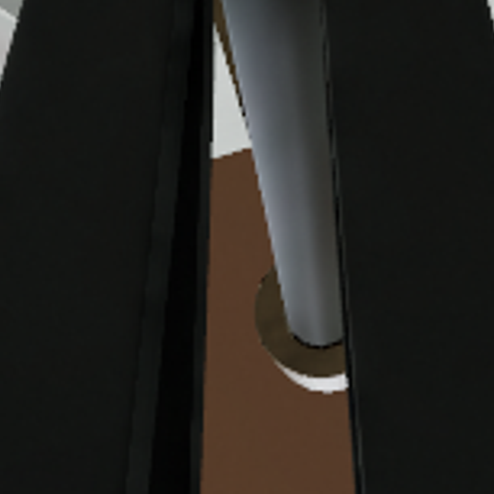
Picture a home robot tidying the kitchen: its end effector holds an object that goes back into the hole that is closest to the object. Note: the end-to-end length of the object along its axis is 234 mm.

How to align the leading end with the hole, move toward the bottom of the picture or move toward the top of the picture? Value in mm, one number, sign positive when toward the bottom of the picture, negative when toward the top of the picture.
-0.5

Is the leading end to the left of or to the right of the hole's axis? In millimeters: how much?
0.0 mm

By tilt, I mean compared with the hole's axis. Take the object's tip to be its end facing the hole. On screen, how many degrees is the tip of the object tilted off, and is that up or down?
5.4°, down

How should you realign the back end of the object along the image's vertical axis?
Tilt it down
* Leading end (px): [320, 312]
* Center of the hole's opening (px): [321, 311]
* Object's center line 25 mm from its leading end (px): [316, 280]
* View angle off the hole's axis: 3.5 deg
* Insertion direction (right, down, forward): [0.00, 0.16, 0.99]
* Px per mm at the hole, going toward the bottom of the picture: 7.6

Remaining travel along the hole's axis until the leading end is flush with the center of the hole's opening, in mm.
Can't tell exactly when looking along the axis: roughly 0 to 20 mm. A side view would settle it.
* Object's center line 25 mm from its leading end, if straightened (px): [317, 299]
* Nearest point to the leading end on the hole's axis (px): [320, 308]
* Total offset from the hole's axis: 0.5 mm
